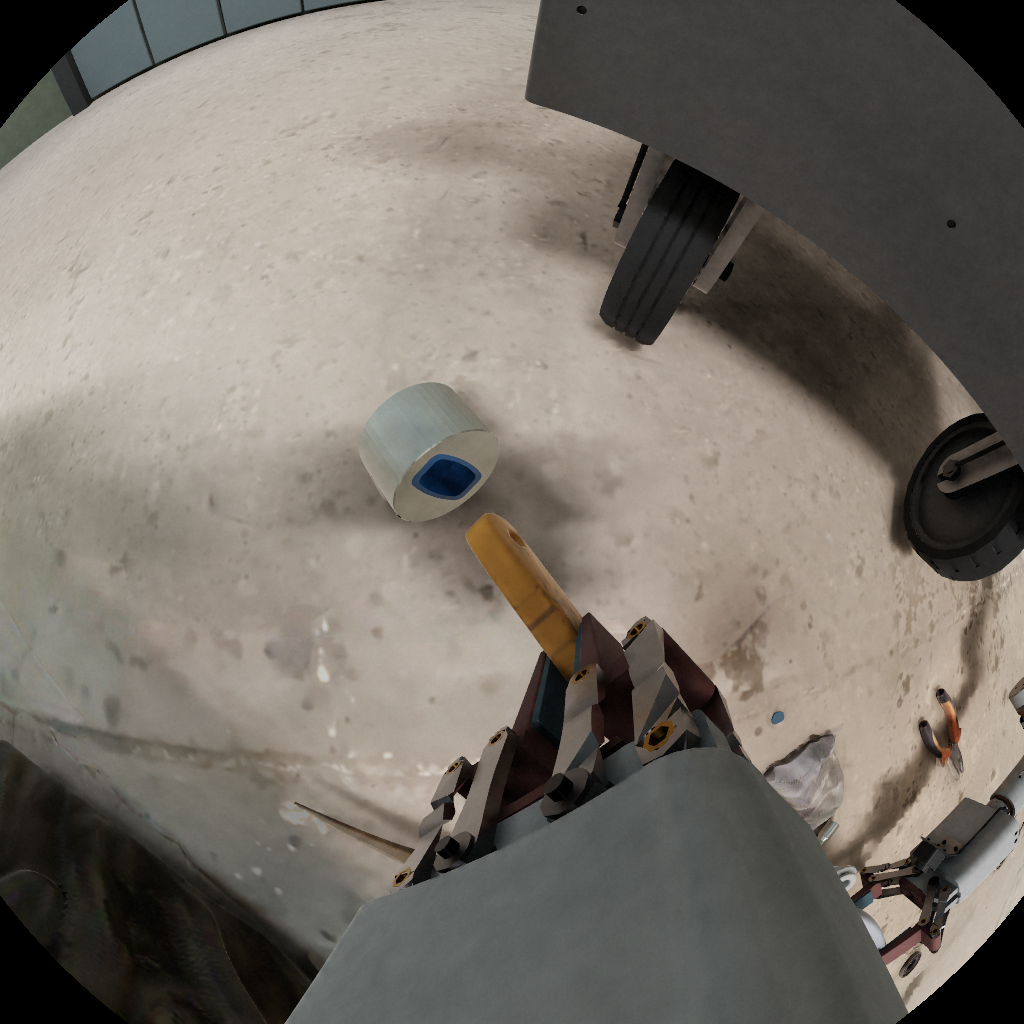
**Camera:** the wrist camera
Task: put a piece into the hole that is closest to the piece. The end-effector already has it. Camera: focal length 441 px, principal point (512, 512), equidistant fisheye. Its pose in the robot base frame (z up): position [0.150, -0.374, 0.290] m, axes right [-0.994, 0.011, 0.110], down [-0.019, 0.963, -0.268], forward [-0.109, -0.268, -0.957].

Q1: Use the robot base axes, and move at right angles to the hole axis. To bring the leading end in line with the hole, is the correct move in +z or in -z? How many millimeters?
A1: -z, 0.2 mm

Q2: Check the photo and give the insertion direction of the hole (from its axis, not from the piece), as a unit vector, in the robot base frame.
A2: [0.57, -0.79, -0.23]

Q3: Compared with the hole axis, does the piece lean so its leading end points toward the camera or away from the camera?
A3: Away

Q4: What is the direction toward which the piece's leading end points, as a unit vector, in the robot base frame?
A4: [0.48, -0.79, -0.38]

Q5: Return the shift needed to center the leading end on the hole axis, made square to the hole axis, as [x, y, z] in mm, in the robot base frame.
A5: [-0.1, 0.0, -0.2]

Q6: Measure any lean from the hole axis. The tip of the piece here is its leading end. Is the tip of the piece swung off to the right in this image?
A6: Yes.

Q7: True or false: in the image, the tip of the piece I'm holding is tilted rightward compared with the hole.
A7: True

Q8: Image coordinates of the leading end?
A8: (485, 525)

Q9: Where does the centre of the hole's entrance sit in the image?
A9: (449, 479)

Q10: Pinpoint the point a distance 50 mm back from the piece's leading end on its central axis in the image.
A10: (544, 606)

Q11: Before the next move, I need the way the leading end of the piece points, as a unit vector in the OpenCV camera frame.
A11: [-0.52, -0.67, 0.53]

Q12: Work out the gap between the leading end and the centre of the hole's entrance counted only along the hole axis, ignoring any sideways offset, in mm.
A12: 32.1 mm

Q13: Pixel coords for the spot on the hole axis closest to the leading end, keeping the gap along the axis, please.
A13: (485, 525)

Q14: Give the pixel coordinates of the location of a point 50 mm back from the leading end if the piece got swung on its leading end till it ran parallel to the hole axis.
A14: (551, 607)

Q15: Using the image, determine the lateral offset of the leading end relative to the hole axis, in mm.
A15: 0.2 mm
